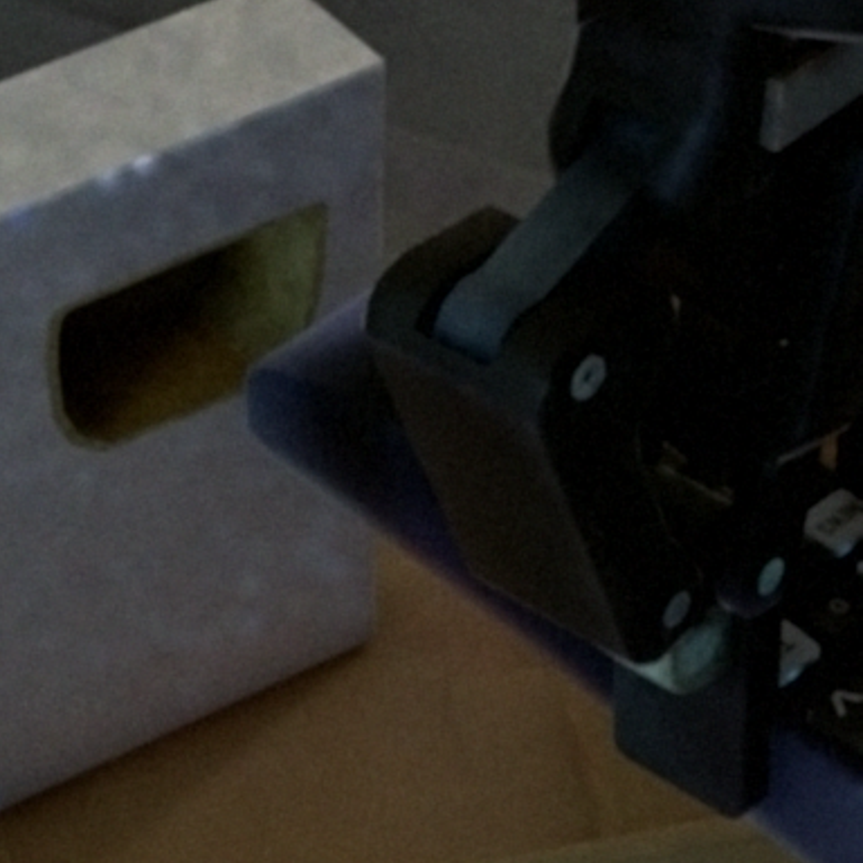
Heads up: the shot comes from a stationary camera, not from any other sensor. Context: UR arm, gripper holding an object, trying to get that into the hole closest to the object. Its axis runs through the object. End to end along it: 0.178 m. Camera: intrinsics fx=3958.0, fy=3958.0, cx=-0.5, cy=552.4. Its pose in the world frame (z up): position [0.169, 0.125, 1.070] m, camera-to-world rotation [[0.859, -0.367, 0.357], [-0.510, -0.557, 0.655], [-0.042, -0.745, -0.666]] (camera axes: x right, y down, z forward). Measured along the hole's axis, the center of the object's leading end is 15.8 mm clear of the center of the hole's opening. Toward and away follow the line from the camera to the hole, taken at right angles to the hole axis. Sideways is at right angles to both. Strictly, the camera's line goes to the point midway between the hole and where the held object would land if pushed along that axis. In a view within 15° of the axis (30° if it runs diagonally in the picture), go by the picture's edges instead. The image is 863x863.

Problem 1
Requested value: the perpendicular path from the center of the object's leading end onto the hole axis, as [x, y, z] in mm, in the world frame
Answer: [-15.6, 0.0, -5.1]
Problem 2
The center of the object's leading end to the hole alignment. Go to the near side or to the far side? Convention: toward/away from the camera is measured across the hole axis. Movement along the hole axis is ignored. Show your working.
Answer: Leading end at (339, 327), hole at (189, 335)
Gap along the axis ≈ 15.8 mm
Pushed straight in, it lands at (278, 272)
Its miss has a component of 21.3 px to the far side
Scale that way ≈ 4.49 px/mm
Offset = 21.3 / 4.49 = 4.7 mm
So: Near side
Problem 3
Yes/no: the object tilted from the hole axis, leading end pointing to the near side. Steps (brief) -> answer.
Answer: If it were straight, the object would be seen about 50° from end-on
It's seen about 64° from end-on
Its rear end leans 64 - 50 = 14° to the far side, so its leading end points to the near side
So: Yes
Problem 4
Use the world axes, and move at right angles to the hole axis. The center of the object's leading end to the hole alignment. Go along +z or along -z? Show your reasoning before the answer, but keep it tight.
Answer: Move toward the bottom of the picture ≈ 15.7 mm, along [-0.82, 0.00, -0.57]
Move to the far side ≈ -4.8 mm, along [0.57, 0.00, -0.82]
z: 15.7 × -0.57 + -4.8 × -0.82 = -5.0 mm
So: -z
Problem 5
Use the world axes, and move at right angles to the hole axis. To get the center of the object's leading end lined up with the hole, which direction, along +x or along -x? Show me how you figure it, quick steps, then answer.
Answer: Move toward the bottom of the picture ≈ 15.7 mm, along [-0.82, 0.00, -0.57]
Move to the far side ≈ -4.8 mm, along [0.57, 0.00, -0.82]
x: 15.7 × -0.82 + -4.8 × 0.57 = -15.6 mm
So: -x
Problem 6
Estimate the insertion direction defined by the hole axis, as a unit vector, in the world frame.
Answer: [0.00, 1.00, 0.00]
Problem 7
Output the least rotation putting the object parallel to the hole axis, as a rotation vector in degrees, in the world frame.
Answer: [-8, 0, -12]
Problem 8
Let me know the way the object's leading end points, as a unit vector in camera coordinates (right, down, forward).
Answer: [-0.68, -0.57, 0.47]
